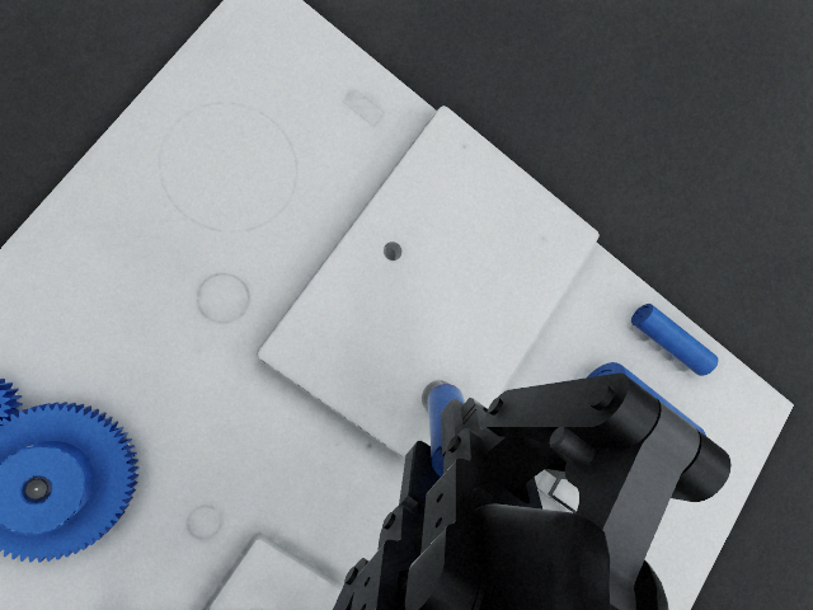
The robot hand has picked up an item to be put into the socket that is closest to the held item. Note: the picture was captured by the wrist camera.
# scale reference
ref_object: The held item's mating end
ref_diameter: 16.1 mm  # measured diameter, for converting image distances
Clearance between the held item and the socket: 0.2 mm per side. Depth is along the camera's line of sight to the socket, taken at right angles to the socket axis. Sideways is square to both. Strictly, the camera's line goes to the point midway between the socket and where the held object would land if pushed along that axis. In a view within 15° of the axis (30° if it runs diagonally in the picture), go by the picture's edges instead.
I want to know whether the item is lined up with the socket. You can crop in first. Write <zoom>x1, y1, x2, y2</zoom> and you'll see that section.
<zoom>380, 340, 510, 470</zoom>
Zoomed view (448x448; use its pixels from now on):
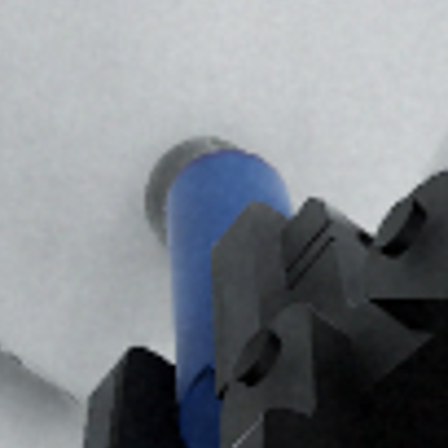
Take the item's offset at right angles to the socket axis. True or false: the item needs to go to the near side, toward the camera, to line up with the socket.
False
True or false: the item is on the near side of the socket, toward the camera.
True
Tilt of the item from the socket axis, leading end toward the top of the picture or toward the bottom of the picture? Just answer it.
Up
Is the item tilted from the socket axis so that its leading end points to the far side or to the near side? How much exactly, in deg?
Can't tell exactly from this view: probably between 14 degrees to the near side and 14 degrees to the far side. A closer look or another angle would help.
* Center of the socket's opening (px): (205, 199)
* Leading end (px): (227, 205)
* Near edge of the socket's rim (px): (149, 177)
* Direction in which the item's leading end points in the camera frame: [0.00, -0.25, 0.97]
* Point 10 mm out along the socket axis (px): (227, 207)
